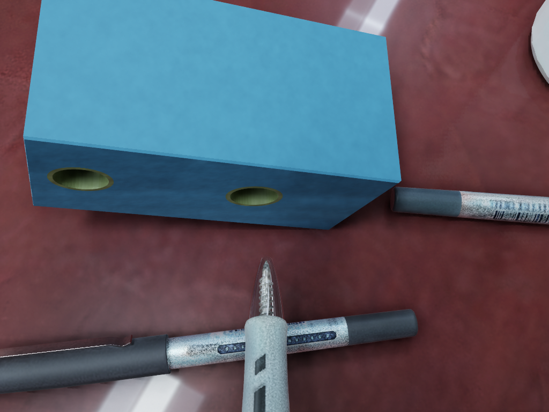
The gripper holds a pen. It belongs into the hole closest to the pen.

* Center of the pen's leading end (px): (266, 258)
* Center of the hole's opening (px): (254, 196)
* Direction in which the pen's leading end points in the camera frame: [-0.01, -0.88, 0.48]
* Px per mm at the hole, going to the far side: 1.2
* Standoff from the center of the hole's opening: 19.5 mm
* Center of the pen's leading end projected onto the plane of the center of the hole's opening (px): (264, 189)

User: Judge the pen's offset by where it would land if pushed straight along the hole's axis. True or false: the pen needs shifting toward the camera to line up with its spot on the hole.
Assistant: False

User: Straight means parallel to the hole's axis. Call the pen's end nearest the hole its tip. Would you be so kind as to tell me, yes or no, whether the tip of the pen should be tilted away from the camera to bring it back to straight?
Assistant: No

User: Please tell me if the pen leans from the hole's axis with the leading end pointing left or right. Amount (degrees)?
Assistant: Right, 1 degree
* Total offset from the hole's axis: 6.4 mm
